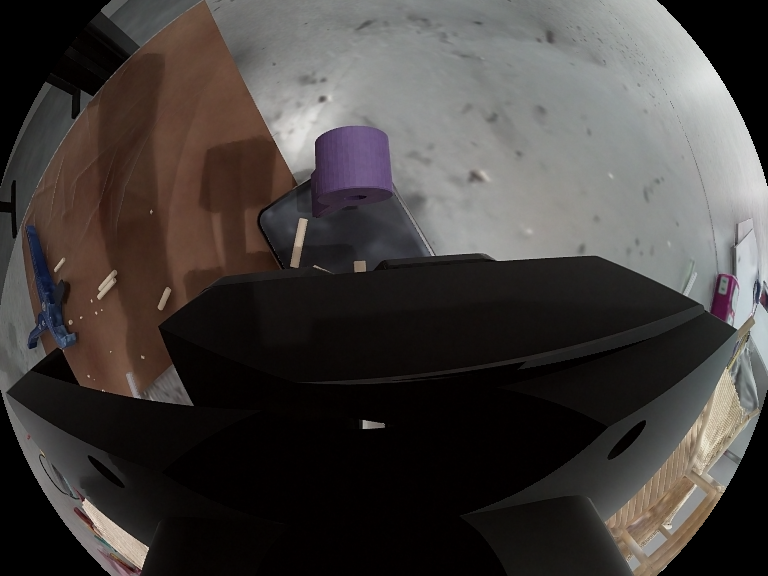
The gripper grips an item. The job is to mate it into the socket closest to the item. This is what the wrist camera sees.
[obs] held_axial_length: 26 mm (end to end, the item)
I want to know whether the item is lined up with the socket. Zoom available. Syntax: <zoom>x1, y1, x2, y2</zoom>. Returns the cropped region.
<zoom>310, 180, 420, 290</zoom>
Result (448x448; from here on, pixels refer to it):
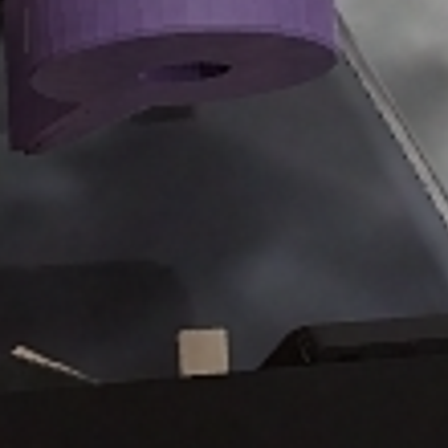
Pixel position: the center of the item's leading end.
[201, 330]
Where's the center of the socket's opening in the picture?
[184, 73]
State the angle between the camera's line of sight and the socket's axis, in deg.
76 degrees
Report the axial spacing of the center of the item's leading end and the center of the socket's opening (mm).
26.1 mm
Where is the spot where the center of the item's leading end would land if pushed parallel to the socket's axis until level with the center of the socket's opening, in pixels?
[181, 76]
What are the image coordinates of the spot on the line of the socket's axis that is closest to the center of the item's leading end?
[203, 329]
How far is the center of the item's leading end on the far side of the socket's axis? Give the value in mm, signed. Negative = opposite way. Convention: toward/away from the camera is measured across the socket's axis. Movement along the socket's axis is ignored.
1.6
